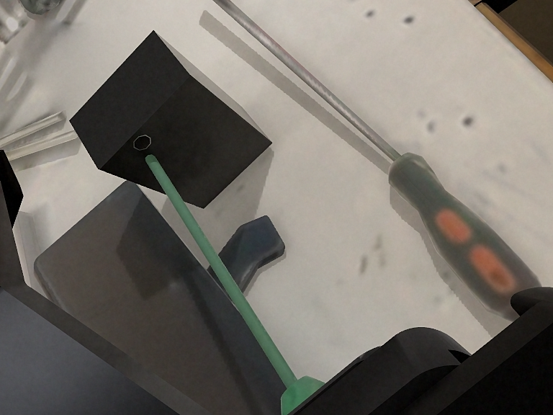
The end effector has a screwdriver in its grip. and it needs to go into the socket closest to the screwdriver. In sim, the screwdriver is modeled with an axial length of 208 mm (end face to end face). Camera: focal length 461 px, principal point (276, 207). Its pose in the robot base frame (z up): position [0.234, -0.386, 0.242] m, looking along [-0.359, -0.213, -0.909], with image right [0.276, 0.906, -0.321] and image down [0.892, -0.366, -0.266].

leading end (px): (150, 158)
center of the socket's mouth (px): (142, 142)
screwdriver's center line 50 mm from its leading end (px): (195, 230)
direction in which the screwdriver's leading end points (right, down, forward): [-0.52, -0.64, 0.57]
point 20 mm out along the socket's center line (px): (163, 173)
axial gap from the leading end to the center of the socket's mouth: 2.1 mm
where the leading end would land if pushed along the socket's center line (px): (148, 155)
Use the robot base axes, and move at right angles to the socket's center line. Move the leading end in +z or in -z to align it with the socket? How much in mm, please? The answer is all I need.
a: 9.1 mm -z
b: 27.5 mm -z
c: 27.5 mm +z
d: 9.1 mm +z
d
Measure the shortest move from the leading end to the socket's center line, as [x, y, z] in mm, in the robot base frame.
[-1.2, 3.4, 9.1]
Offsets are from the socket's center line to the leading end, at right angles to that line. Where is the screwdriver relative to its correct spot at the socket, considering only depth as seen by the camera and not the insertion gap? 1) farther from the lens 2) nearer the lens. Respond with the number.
1
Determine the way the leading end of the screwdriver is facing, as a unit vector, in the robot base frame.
[-0.92, -0.36, -0.18]
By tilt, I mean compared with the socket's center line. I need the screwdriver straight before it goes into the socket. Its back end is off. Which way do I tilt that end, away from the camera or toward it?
Away from the camera.
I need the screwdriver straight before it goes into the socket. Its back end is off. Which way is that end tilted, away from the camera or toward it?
Toward the camera.
